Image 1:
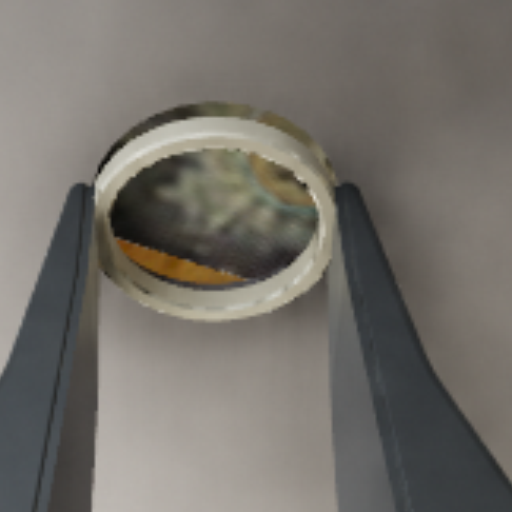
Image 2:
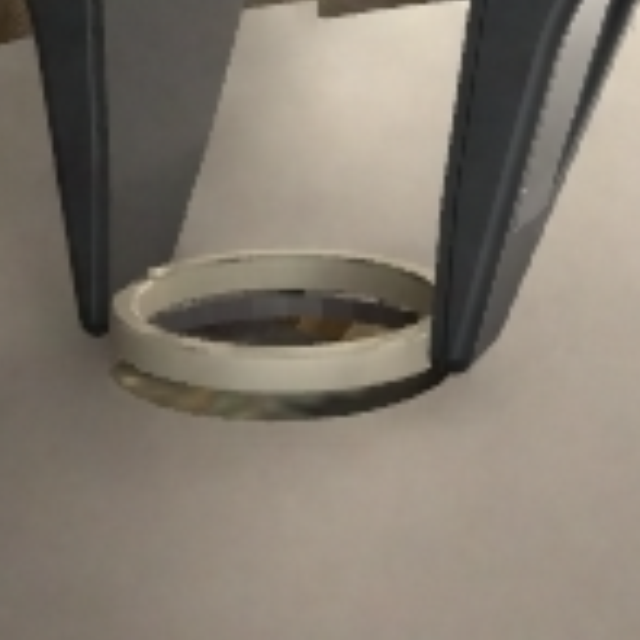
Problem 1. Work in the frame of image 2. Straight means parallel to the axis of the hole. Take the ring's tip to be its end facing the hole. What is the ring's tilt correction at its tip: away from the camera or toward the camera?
The tip needs 2° away from the camera.

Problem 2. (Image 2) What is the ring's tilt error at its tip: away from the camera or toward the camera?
The tip is off by 2° toward the camera.

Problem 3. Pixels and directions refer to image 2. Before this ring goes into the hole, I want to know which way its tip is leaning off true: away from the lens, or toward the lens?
Toward the lens
